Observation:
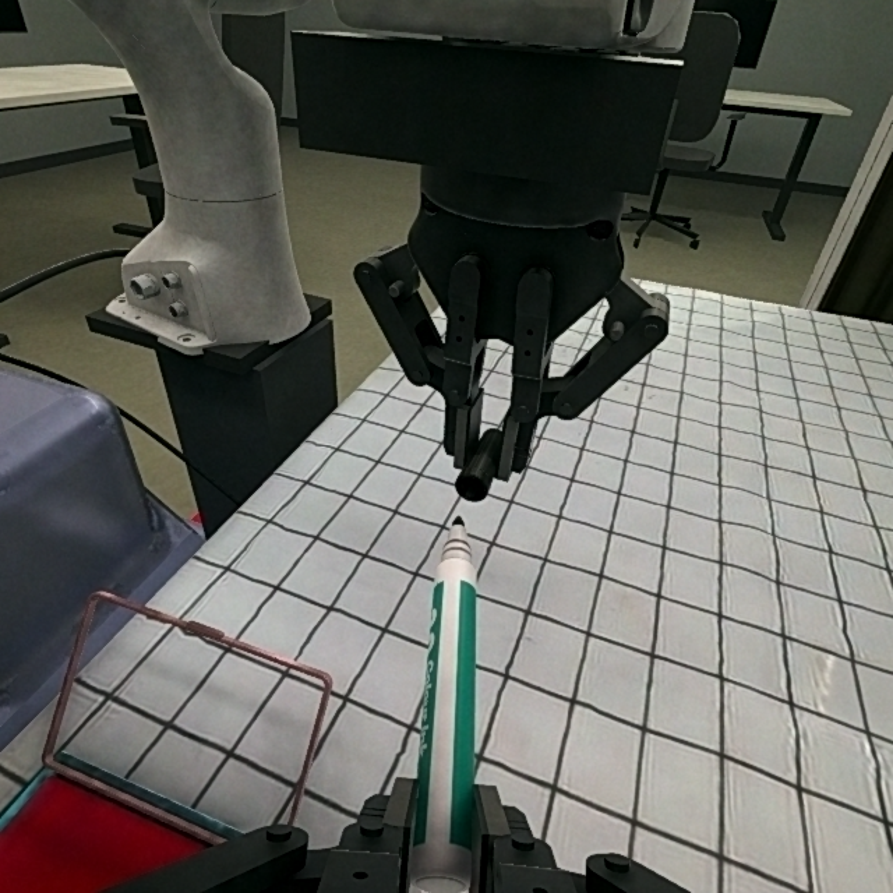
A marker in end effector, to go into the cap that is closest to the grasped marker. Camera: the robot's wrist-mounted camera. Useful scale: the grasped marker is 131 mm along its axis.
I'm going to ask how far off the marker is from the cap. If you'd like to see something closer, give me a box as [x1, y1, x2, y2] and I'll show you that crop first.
[390, 440, 530, 580]
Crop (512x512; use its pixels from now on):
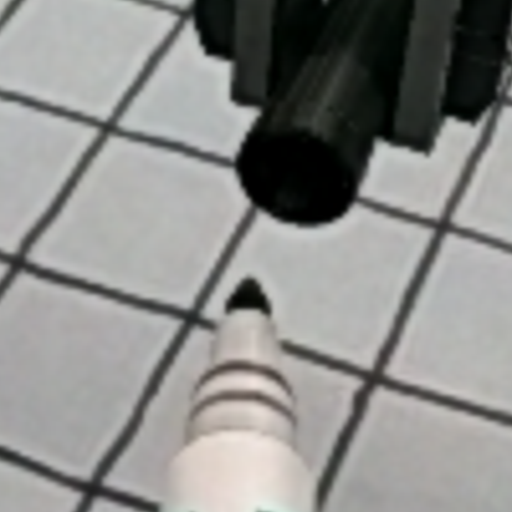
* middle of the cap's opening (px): [294, 179]
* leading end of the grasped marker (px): [249, 280]
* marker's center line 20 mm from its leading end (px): [243, 407]
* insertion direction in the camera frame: [0.32, -0.54, 0.78]
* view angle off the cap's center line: 42°
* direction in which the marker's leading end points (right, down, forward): [0.05, -0.61, 0.79]

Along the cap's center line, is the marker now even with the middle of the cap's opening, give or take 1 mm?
no
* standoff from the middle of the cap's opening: 22.3 mm
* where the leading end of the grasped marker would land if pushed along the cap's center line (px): [303, 168]
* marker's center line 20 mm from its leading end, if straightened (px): [194, 394]

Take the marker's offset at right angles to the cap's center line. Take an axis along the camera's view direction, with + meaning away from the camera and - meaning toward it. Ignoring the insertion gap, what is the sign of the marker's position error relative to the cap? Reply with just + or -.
-

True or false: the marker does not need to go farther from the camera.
False

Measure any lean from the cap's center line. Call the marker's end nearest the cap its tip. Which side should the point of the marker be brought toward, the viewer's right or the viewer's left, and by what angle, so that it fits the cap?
The viewer's right, 16°
